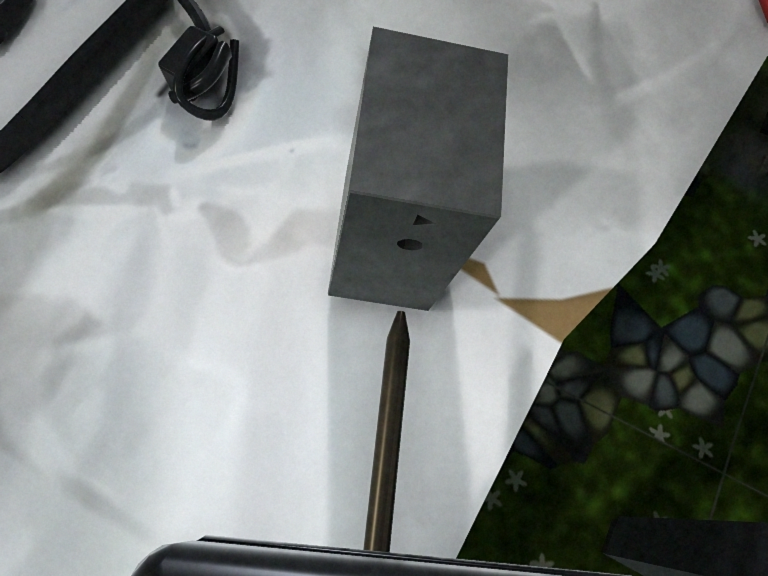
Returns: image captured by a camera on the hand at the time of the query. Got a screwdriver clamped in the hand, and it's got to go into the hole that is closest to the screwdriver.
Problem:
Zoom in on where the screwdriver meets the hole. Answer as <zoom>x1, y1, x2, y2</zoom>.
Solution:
<zoom>320, 180, 590, 450</zoom>
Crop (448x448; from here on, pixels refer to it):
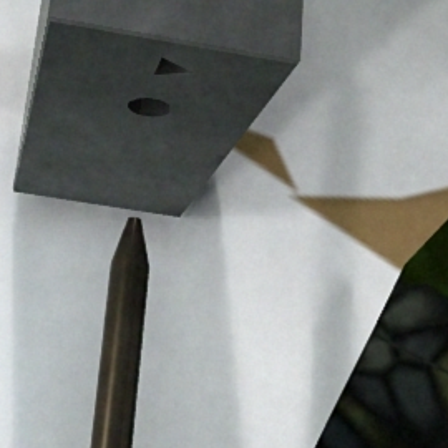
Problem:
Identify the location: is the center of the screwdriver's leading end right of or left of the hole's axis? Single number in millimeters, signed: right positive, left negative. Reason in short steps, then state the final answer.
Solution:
Leading end at [134, 218], hole at [149, 107]
Gap along the axis ≈ 16.9 mm
Pushed straight in, it lands at [145, 113]
Its miss has a component of 3.3 px left
Scale that way ≈ 6.67 px/mm
Offset = 3.3 / 6.67 = 0.5 mm
So: -0.5
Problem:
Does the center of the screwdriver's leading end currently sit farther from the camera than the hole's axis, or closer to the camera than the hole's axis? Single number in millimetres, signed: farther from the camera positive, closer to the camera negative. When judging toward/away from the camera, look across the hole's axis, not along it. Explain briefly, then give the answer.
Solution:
Leading end at [134, 218], hole at [149, 107]
Gap along the axis ≈ 16.9 mm
Pushed straight in, it lands at [145, 113]
Its miss has a component of 6.0 px farther from the camera
Scale that way ≈ 2.78 px/mm
Offset = 6.0 / 2.78 = 2.2 mm
So: 2.2
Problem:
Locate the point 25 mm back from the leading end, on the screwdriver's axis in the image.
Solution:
[116, 393]
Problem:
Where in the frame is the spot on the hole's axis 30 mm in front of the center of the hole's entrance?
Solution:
[129, 304]
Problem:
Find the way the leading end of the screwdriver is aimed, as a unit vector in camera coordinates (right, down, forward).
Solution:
[0.11, -0.95, 0.30]
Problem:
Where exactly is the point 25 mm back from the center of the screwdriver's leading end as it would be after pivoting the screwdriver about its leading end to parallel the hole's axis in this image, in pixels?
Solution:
[116, 392]
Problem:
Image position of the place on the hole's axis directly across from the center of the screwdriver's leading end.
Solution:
[138, 214]
